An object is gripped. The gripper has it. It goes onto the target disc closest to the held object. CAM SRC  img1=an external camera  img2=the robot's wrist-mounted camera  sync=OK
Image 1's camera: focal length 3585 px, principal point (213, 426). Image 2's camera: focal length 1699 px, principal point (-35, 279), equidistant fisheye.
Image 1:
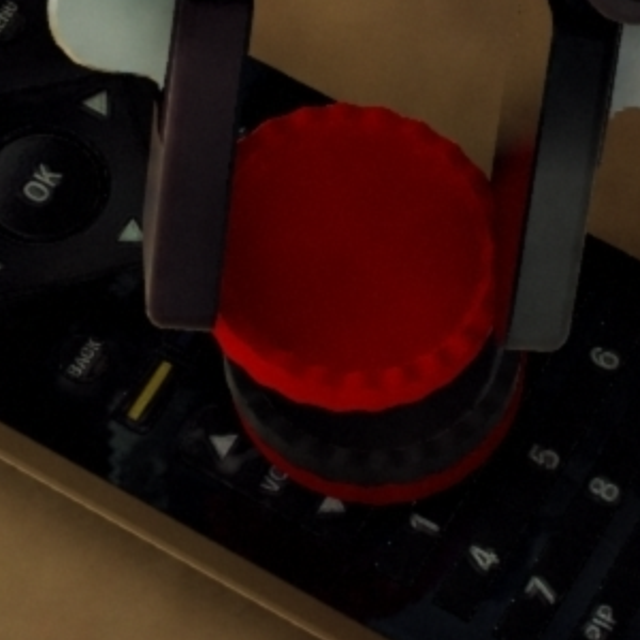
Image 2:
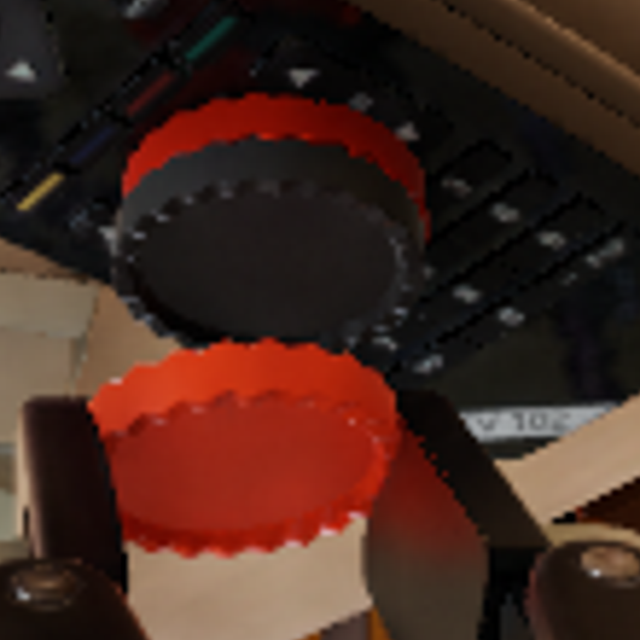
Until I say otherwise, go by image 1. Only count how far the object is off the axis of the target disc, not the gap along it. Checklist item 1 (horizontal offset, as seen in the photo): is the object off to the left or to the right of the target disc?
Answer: Left
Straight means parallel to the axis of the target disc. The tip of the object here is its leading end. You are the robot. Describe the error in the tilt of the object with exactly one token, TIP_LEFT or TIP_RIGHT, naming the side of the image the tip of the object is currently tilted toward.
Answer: TIP_LEFT
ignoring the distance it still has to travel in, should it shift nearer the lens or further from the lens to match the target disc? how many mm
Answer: further from the lens, 1 mm
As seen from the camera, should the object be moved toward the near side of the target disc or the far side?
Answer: far
